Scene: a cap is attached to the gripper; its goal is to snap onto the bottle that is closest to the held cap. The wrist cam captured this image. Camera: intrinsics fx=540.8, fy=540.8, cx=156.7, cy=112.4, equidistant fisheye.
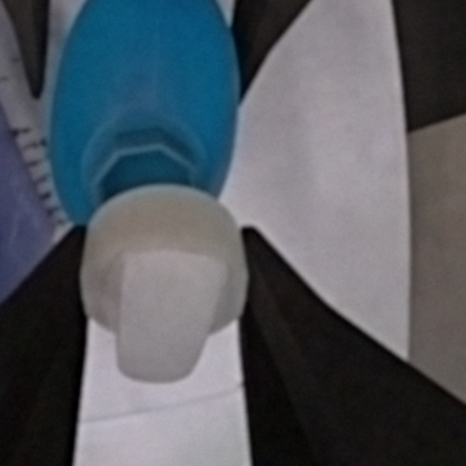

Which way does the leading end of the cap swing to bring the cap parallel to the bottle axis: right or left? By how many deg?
Left, 5°

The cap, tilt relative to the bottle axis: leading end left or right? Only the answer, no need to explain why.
Right

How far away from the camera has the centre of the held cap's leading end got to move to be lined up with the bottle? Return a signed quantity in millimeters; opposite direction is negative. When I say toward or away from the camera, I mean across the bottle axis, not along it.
-2.9

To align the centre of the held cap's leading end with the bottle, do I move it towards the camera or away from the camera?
Towards

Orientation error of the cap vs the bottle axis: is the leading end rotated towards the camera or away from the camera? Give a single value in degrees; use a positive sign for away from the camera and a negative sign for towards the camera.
-12

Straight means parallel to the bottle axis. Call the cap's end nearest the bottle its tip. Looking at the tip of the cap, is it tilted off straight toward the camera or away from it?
Toward

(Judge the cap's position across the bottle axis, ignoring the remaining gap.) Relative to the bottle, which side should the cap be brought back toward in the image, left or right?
Left

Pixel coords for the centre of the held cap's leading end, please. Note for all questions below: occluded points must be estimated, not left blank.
(163, 244)

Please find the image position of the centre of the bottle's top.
(147, 195)

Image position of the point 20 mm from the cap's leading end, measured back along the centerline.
(163, 322)

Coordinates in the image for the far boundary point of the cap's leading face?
(170, 293)

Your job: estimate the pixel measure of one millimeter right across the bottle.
4.4

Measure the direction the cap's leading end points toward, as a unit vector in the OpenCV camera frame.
[0.01, -0.52, 0.86]

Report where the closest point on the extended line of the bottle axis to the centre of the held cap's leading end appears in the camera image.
(151, 233)

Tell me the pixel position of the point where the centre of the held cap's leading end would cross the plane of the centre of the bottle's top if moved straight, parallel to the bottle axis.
(158, 205)
